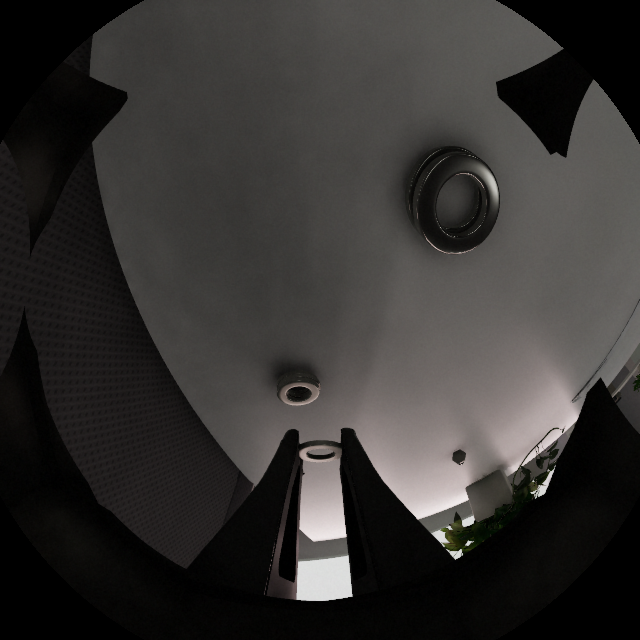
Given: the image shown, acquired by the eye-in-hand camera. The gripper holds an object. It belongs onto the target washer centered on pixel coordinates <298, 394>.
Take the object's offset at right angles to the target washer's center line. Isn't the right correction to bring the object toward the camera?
Yes
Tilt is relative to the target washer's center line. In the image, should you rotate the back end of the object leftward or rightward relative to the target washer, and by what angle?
Rightward, 6°
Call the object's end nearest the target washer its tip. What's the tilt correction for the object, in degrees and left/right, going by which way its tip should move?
6° left
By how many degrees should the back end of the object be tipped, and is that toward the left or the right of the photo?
6°, toward the right.
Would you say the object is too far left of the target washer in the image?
No
